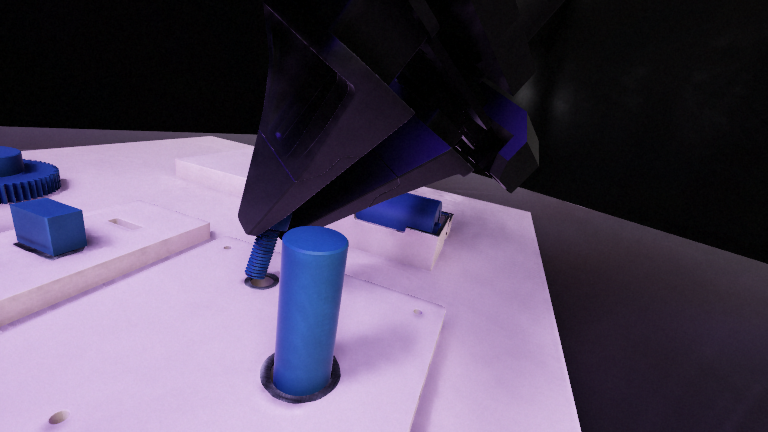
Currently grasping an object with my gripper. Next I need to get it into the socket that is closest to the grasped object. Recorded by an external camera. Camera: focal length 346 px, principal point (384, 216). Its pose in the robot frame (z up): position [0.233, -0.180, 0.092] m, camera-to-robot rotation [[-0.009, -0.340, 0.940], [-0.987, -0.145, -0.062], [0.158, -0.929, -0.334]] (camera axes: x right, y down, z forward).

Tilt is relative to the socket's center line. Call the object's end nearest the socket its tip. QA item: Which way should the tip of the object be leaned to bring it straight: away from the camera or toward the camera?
The tip should be leaned 11° away from the camera.
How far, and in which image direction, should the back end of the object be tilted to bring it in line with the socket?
14° to the left
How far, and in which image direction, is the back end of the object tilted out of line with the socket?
14° to the right
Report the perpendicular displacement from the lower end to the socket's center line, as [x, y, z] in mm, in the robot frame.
[2.1, -2.3, 0.0]
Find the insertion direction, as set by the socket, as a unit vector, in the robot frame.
[0.00, 0.00, -1.00]
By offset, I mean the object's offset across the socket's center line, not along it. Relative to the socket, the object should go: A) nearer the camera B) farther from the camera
B
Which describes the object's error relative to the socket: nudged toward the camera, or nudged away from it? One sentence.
It's nudged toward the camera.
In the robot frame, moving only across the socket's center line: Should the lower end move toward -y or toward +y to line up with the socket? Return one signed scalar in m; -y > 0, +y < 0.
0.0023
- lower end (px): (254, 275)
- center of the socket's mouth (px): (262, 280)
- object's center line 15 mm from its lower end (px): (266, 238)
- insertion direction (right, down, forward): [-0.16, 0.93, 0.33]
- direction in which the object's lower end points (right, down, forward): [-0.33, 0.94, 0.07]
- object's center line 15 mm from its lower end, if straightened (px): (256, 239)
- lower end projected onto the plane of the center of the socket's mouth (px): (254, 282)
